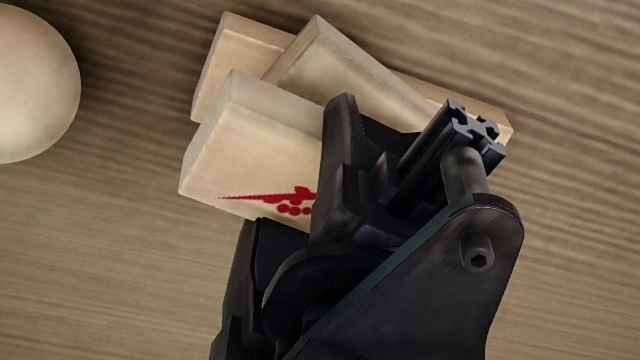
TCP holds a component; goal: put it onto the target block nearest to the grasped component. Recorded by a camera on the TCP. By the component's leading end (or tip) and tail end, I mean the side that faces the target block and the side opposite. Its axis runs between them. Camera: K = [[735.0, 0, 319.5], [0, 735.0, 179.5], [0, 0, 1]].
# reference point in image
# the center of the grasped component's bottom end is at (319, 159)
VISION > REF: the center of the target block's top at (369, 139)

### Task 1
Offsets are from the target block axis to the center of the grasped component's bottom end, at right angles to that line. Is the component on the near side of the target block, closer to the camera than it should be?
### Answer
Yes

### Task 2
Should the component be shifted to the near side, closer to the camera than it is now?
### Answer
No

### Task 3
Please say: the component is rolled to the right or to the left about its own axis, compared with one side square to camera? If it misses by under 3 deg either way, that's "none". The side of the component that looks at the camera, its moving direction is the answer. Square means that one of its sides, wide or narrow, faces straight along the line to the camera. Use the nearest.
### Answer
right

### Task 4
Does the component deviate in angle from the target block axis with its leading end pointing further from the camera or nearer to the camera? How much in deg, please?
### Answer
6 deg nearer

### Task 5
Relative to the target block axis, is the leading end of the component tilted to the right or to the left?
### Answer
right

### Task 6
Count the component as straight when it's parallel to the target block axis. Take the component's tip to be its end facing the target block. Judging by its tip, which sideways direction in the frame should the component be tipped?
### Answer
Left

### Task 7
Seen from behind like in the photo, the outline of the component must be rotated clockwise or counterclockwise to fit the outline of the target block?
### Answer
clockwise
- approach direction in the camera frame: [-0.07, -0.55, 0.83]
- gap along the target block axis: 13.5 mm
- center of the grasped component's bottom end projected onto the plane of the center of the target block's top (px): (315, 132)
